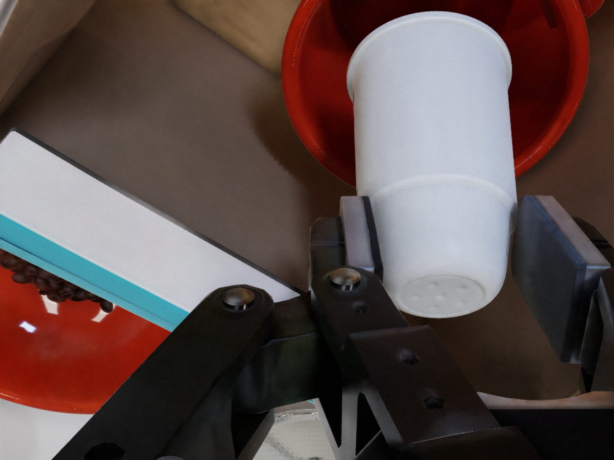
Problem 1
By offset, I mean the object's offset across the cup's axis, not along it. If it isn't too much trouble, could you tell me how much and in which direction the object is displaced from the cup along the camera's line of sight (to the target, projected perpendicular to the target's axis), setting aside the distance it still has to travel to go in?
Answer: 7.5 mm toward the camera

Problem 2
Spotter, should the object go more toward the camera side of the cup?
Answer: No

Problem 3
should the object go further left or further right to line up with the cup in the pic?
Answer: further right

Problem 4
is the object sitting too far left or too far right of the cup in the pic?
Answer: too far left

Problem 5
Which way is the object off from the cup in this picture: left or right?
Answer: left

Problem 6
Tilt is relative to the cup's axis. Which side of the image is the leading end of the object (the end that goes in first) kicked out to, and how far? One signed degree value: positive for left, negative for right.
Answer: -2°

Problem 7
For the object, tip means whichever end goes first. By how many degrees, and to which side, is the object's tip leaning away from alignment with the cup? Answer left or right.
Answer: 2 degrees, right

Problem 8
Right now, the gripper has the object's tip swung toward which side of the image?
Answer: Right

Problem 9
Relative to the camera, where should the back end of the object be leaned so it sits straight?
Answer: Toward the camera

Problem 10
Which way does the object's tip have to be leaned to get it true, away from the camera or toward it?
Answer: Away
